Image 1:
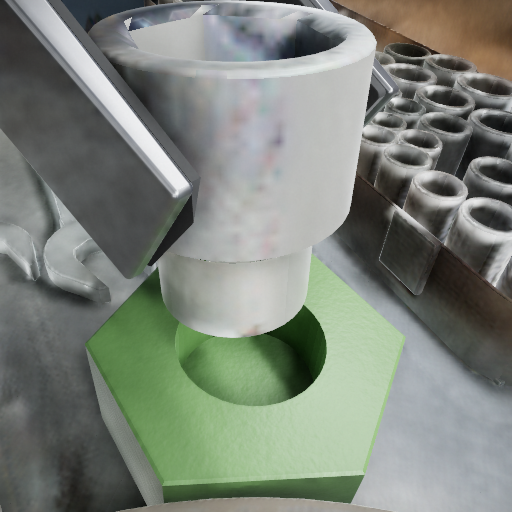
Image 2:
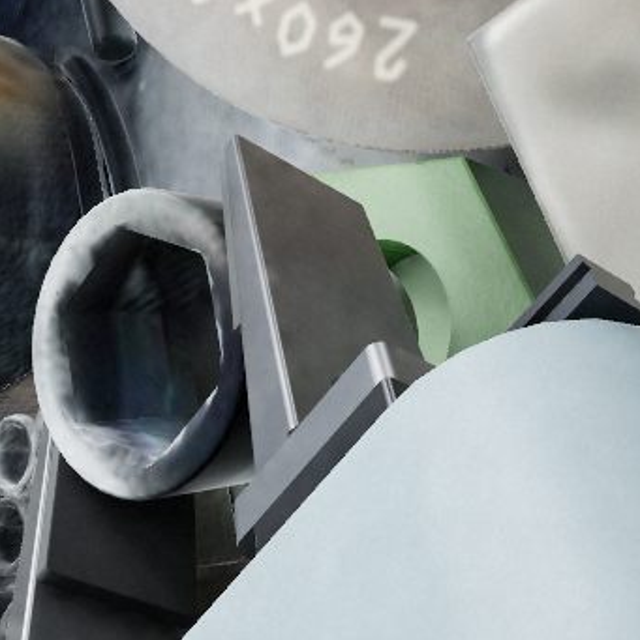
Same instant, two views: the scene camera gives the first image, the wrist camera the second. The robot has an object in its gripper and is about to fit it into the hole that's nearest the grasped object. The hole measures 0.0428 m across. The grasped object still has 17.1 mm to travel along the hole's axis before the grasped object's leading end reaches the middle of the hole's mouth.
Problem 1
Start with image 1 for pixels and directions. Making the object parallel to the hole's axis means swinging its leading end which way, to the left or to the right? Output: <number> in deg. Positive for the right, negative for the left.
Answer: -4

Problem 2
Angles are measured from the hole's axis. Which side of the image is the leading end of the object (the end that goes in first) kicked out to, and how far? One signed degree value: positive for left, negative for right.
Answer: -4°

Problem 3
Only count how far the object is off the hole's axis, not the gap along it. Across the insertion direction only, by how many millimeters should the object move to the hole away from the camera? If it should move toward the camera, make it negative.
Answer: -3.1 mm

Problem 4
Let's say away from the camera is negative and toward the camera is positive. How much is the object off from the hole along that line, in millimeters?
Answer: -3.1 mm

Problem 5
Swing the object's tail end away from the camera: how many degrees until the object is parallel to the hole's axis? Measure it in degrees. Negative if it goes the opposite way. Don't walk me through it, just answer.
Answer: -4
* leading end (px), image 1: (234, 286)
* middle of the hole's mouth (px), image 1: (251, 338)
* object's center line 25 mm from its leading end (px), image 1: (234, 206)
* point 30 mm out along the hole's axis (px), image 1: (260, 260)
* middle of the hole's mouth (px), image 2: (374, 328)
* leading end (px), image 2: (347, 340)
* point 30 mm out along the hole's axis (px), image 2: (291, 317)
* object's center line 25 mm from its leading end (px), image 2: (275, 340)
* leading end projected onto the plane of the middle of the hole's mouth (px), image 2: (392, 345)
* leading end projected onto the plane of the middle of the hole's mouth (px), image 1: (231, 328)
